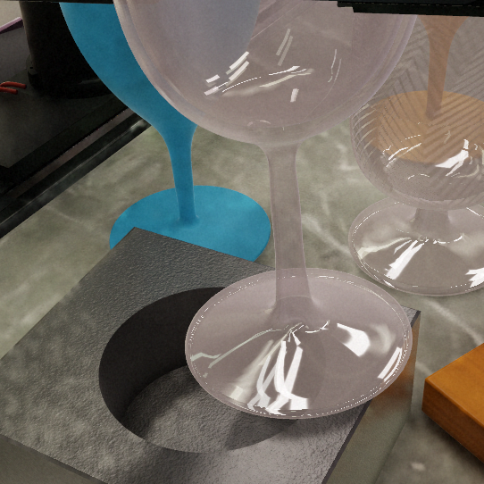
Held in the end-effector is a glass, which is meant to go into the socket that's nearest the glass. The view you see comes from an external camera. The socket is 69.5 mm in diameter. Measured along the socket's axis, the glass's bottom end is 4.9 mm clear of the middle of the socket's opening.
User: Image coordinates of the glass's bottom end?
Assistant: (296, 339)
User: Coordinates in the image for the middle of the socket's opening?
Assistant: (211, 361)
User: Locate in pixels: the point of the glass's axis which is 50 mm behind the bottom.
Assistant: (285, 197)
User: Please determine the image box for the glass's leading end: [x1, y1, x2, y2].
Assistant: [185, 273, 412, 421]
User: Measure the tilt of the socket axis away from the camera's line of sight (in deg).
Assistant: 44.4°
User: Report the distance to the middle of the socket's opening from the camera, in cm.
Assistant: 26.0 cm
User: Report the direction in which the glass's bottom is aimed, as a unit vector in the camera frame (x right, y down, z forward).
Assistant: [0.13, 0.81, 0.57]
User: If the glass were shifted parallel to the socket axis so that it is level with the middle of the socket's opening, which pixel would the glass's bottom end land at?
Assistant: (296, 351)
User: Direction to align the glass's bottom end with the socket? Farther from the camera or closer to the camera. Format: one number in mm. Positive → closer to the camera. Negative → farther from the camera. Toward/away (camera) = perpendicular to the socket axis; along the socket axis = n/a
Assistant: +2.1
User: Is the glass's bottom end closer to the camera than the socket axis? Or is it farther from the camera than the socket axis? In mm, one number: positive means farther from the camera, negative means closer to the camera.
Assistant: +2.1
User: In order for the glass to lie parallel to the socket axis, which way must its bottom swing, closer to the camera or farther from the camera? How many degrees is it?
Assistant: farther, 4.4°
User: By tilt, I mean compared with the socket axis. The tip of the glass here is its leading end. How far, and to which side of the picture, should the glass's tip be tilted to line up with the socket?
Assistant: 2.4° to the left
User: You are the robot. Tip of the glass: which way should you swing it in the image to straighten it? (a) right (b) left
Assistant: b
